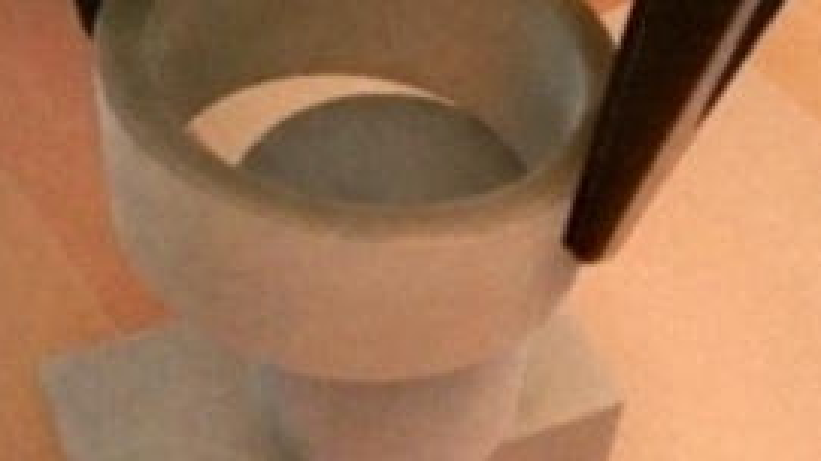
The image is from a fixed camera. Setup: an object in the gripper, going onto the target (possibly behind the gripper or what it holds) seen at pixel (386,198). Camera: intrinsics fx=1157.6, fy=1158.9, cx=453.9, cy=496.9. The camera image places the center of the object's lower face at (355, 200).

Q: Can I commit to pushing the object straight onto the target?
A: Not yet. Swing the object's rear end 6° to the left and 2° toward the viewer, pivoting on its leading end. Shift the object 2.7 mm to the right and 3.6 mm away from the viewer. Then slide it straight on.

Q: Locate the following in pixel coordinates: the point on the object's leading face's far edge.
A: (352, 52)

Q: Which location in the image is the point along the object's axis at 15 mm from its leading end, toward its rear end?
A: (370, 49)

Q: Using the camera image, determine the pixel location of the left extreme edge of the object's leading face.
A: (113, 183)

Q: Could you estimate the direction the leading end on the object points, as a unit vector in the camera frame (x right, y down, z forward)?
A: [-0.15, 0.54, 0.83]

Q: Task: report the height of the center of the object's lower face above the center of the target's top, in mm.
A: 3.4 mm

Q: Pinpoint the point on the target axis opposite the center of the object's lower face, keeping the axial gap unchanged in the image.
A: (385, 170)

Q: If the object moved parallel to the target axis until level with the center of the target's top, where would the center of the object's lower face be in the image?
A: (356, 228)
